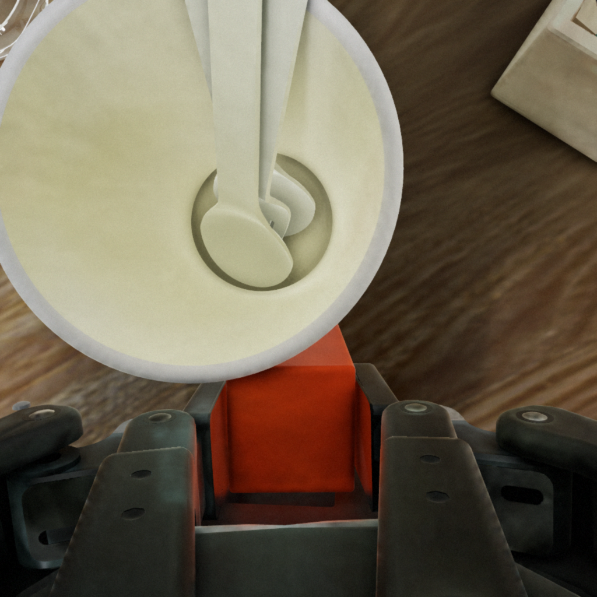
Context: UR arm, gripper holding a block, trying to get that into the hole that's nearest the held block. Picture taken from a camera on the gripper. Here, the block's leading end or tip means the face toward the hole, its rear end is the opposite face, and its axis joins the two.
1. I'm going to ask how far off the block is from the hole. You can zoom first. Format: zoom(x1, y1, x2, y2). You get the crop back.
zoom(160, 270, 430, 540)
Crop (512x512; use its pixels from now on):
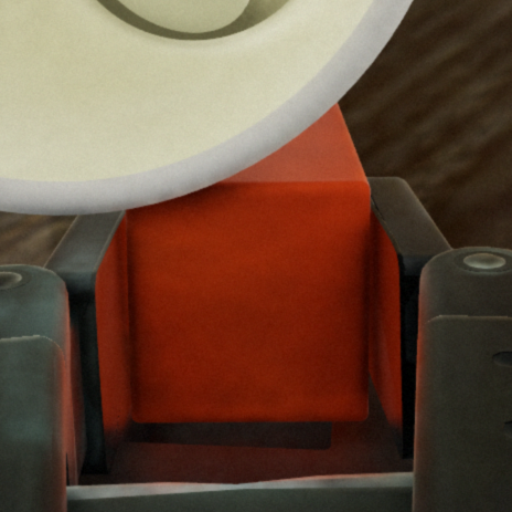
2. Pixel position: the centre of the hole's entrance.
(235, 354)
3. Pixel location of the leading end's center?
(252, 323)
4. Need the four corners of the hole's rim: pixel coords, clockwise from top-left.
(172, 291), (339, 295), (330, 450), (82, 440)
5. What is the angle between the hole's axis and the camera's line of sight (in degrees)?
70°
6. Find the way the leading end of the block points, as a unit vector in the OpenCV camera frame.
[0.01, 0.99, 0.15]
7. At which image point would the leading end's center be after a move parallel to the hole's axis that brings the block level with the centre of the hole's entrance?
(252, 359)
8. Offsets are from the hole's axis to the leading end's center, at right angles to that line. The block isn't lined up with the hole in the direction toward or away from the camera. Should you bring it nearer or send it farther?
Farther
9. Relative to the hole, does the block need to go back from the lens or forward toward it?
Back from the lens, 2.2 mm.
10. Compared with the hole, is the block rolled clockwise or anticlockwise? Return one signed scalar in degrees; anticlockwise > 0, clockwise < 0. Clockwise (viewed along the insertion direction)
5
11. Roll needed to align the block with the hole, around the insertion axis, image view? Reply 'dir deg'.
cw 5
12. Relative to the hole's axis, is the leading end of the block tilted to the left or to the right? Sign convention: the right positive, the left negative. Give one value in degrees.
0
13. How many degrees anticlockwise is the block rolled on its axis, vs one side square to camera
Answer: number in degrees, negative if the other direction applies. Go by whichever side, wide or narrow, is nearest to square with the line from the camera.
-1
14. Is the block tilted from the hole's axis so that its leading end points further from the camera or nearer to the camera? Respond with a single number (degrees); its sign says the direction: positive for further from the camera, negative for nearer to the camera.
5
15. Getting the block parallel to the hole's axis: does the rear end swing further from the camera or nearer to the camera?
further
